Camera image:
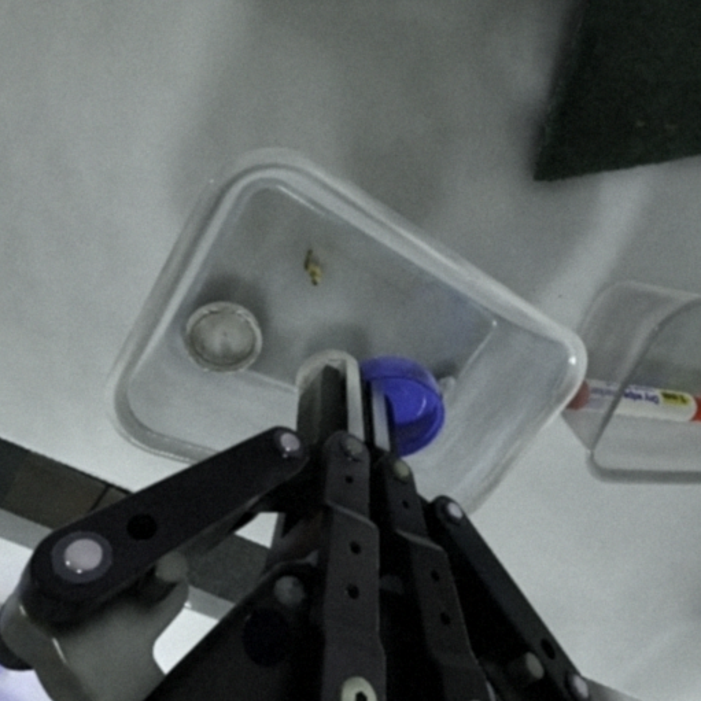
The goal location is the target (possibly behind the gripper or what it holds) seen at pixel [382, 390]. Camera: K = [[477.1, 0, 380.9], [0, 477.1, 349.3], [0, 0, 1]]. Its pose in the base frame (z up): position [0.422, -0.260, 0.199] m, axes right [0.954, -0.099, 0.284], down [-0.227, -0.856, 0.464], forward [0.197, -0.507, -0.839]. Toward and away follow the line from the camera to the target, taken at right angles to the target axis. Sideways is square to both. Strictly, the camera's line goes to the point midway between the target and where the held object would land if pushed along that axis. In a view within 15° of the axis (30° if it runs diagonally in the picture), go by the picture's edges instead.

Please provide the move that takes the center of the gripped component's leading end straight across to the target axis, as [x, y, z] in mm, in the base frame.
[1.1, -1.2, 0.0]

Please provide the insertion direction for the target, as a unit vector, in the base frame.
[0.00, 0.00, -1.00]

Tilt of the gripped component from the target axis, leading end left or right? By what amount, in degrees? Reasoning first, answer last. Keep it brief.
Leading end at (384,399)
10 mm back along its center line: (387,418)
If it were straight, that would be at (393,415)
The difference has a component of 6.9 px left
At about 2.87 px/mm, that's 6.9 / 2.87 = 2.4 mm
Its tail end leans asin(2.4 / 10) = 14° that way, so its leading end points right
Answer: 14 degrees right
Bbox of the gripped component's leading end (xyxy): [330, 355, 438, 437]
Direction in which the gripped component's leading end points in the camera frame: [-0.07, -0.58, 0.81]
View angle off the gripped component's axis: 42 degrees
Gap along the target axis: 7.6 mm
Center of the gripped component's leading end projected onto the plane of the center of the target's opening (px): (379,388)
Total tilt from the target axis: 14 degrees
